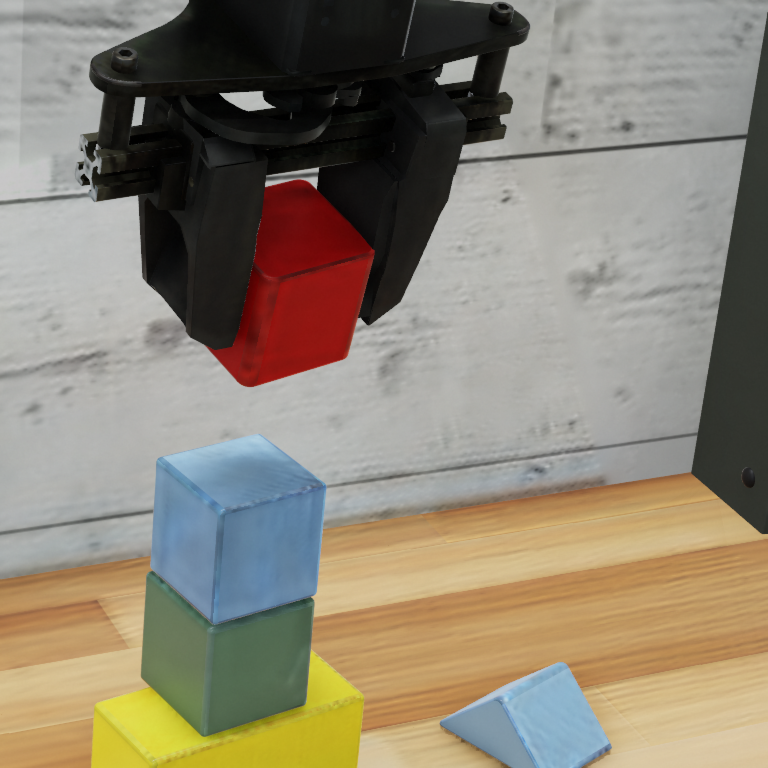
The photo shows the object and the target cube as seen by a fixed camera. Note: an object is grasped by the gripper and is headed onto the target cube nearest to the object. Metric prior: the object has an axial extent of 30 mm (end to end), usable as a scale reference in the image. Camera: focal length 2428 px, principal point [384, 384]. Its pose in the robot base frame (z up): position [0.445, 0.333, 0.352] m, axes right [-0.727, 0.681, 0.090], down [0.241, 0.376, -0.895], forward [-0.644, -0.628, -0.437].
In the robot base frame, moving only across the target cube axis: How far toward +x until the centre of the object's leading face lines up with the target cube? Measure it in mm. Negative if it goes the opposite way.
-1.0
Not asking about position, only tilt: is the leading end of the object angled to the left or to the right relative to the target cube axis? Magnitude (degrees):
Left, 7 degrees
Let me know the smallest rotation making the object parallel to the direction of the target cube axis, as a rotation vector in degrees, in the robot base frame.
[15, -4, 0]
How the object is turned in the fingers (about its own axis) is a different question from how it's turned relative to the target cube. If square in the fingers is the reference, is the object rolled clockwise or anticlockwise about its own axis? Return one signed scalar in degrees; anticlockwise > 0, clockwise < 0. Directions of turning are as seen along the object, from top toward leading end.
6
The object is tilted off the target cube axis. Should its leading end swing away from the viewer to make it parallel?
No
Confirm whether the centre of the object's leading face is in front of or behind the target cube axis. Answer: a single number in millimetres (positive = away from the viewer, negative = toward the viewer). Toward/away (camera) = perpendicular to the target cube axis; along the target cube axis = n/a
-4.2
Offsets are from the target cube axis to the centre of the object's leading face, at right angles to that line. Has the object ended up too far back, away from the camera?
No
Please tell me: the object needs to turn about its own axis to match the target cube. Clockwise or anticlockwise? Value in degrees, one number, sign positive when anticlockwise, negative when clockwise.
-3
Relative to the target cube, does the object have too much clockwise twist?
No.
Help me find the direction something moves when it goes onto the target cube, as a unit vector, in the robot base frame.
[0.00, 0.00, -1.00]
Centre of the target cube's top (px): [241, 469]
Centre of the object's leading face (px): [262, 335]
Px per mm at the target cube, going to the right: 4.4
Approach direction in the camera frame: [-0.09, 0.89, 0.44]
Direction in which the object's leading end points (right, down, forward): [-0.21, 0.75, 0.62]
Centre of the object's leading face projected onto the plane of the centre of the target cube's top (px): [251, 479]
